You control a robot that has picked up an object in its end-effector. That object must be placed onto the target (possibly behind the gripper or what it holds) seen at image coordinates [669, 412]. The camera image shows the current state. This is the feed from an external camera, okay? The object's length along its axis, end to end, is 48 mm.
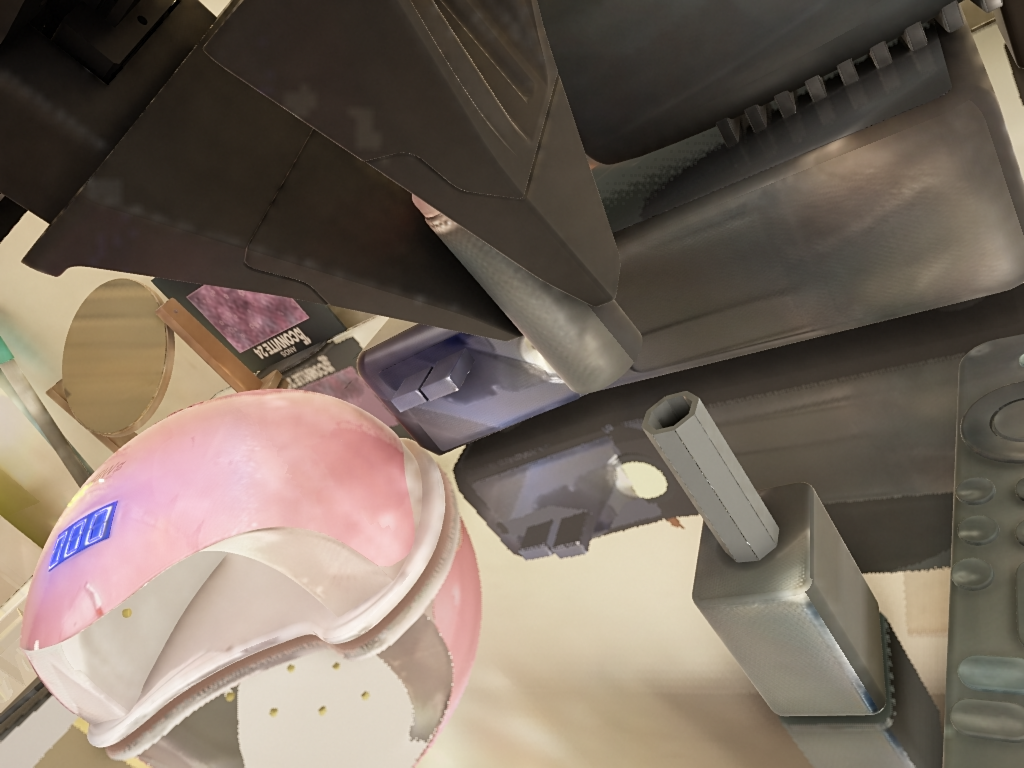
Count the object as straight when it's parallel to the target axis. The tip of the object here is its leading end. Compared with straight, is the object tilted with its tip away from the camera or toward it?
It's tilted with its tip away from the camera.

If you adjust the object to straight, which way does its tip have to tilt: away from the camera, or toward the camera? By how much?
Toward the camera, 6 degrees

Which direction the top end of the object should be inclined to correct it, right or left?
It should be inclined to the right.

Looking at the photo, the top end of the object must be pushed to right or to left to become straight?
right

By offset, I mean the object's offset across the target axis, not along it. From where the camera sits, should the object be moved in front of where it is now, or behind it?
behind

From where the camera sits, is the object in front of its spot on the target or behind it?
in front

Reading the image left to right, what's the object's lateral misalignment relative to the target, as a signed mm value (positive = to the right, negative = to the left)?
-5.1 mm

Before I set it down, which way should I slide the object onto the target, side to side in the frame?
Right

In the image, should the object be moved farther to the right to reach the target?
Yes
